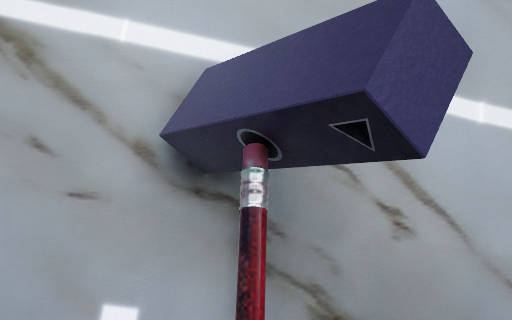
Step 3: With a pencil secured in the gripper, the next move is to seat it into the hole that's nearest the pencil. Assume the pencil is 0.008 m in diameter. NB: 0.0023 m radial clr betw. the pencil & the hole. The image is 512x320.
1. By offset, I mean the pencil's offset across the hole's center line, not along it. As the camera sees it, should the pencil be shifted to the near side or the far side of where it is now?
the far side
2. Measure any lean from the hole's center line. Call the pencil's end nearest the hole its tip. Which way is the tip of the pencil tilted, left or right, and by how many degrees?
Left, 26 degrees
